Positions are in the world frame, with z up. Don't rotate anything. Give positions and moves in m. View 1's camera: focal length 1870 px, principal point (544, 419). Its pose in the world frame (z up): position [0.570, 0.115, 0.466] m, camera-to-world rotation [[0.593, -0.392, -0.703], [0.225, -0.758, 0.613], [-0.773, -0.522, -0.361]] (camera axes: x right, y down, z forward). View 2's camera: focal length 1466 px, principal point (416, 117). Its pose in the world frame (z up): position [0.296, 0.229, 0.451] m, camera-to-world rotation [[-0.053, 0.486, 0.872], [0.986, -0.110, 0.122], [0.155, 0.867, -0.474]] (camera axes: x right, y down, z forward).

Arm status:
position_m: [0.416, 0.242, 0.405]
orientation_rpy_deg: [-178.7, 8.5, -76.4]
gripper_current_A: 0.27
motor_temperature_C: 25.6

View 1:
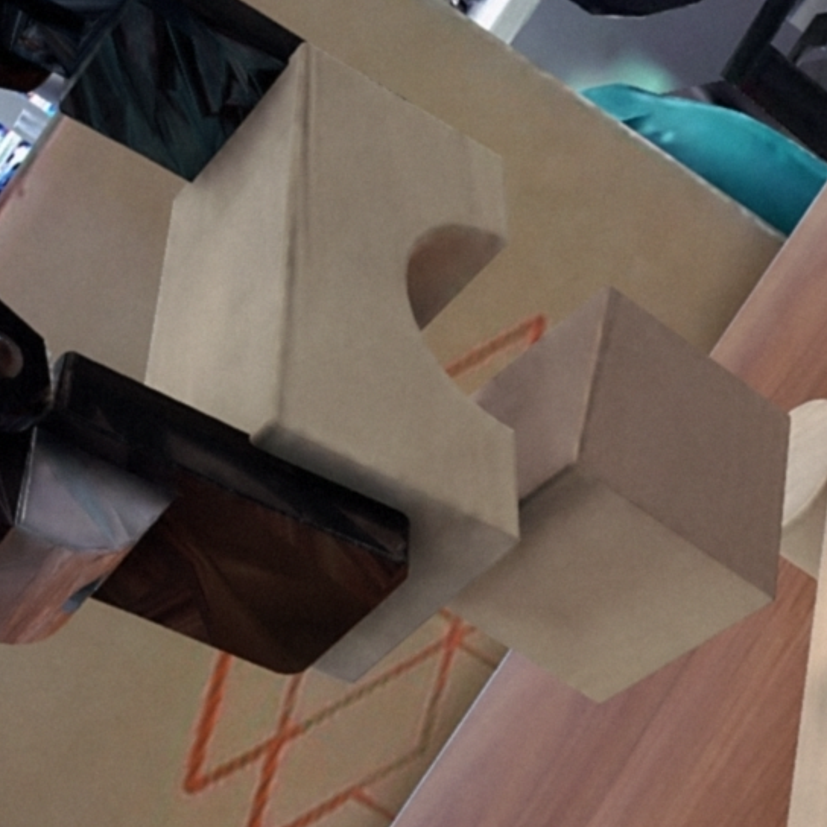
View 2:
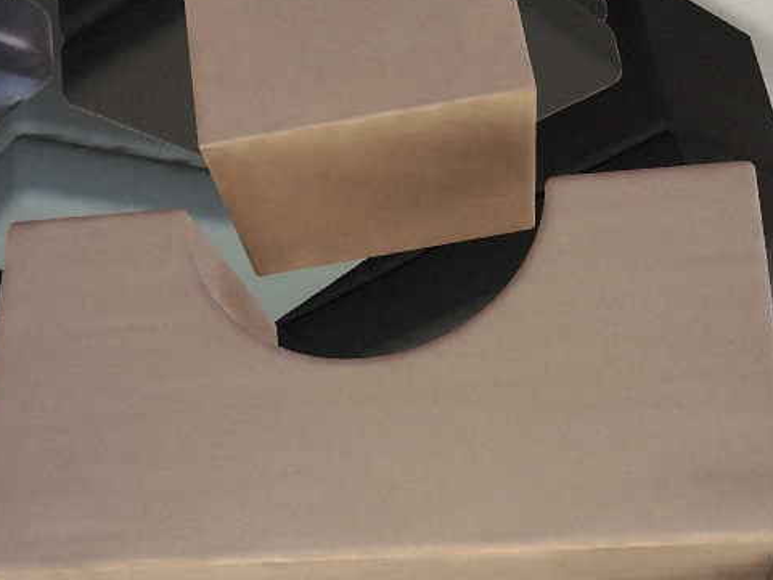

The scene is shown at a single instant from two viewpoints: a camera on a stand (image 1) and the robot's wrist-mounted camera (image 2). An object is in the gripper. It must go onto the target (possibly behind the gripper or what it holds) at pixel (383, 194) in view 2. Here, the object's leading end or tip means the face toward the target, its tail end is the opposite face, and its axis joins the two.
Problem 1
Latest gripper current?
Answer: 0.27 A
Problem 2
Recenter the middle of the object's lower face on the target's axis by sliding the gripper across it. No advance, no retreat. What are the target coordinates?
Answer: [0.419, 0.242, 0.405]
